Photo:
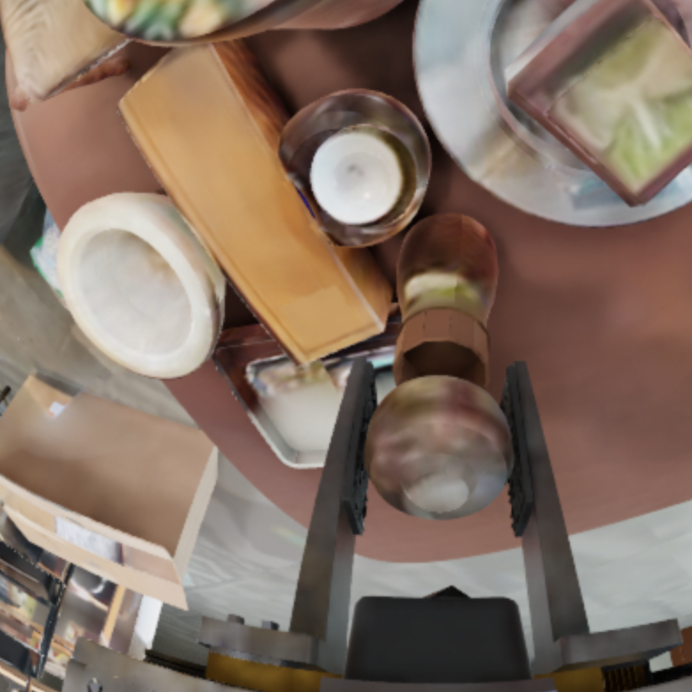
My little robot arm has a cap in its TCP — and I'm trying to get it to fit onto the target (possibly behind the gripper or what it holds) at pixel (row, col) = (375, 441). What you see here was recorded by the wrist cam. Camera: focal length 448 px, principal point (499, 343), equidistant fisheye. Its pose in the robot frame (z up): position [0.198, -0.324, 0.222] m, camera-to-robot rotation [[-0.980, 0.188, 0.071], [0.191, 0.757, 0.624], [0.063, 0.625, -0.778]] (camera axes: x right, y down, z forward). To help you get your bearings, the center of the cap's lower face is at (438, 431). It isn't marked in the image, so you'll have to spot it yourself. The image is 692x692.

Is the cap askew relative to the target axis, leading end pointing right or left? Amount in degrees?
1.1° left
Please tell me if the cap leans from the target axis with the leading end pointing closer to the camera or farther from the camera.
farther
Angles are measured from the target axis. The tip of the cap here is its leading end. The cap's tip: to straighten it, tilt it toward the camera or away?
Toward, by 11.1°.
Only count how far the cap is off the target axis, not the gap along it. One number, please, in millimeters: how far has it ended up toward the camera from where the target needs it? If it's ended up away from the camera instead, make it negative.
+7.8 mm
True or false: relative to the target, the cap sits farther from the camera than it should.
False
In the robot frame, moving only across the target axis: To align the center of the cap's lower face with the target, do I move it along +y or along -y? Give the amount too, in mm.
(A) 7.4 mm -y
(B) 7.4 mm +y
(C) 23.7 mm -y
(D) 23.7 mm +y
B
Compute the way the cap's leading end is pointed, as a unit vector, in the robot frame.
[0.08, 0.18, -0.98]
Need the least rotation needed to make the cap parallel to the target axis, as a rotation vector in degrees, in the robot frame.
[-10, 4, 0]
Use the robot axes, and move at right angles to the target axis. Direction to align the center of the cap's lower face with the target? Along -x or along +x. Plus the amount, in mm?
2.5 mm +x
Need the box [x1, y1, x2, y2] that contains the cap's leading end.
[372, 374, 505, 478]
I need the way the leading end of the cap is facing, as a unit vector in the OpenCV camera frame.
[-0.10, -0.46, 0.88]
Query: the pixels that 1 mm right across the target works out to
2.7
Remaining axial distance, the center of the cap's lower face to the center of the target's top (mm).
33.5 mm
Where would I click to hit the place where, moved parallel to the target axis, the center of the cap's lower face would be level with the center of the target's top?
(442, 359)
